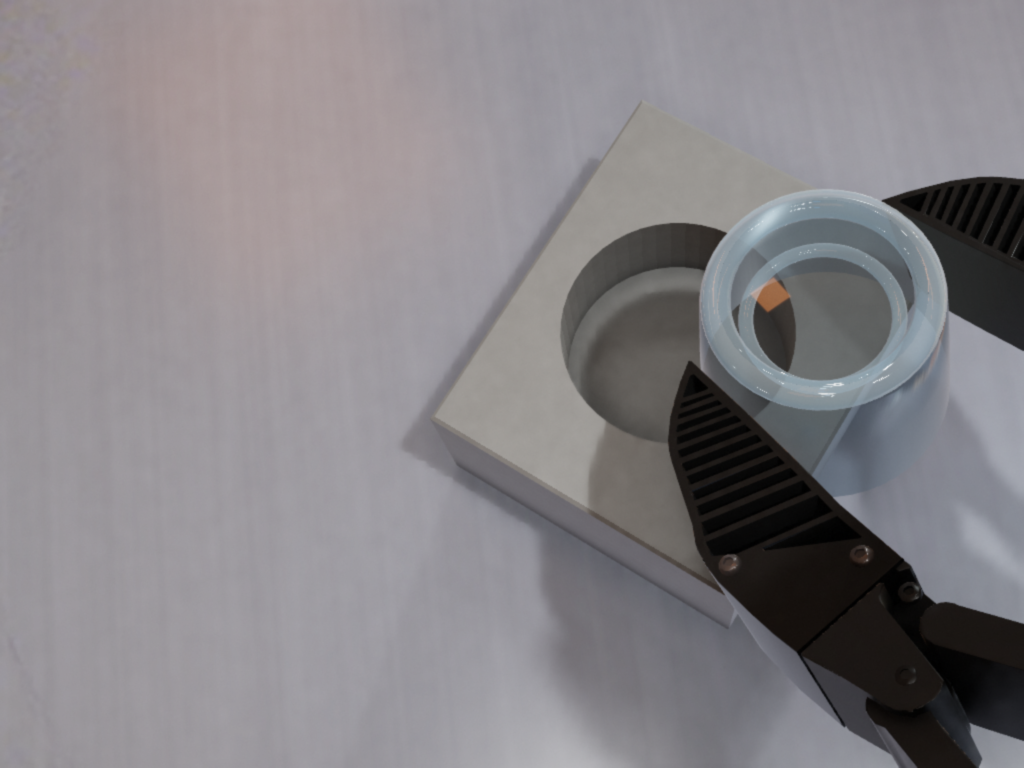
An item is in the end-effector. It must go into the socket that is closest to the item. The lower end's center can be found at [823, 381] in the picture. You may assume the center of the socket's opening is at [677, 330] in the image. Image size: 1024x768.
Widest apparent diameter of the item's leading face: 248 px
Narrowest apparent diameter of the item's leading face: 224 px
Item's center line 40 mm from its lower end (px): [822, 299]
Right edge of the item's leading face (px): [949, 396]
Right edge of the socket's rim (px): [794, 349]
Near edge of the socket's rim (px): [656, 442]
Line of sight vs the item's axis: 22 degrees
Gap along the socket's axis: 11.7 mm
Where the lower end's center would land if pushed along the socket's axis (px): [817, 397]
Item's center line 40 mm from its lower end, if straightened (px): [846, 314]
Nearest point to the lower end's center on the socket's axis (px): [677, 312]
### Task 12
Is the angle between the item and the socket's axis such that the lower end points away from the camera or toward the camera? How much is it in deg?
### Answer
Toward, 3 degrees
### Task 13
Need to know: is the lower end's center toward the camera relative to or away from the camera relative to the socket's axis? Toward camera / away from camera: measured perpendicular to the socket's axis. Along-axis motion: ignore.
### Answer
Toward
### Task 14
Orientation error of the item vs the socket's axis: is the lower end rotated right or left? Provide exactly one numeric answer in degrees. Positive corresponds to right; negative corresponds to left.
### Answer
+7
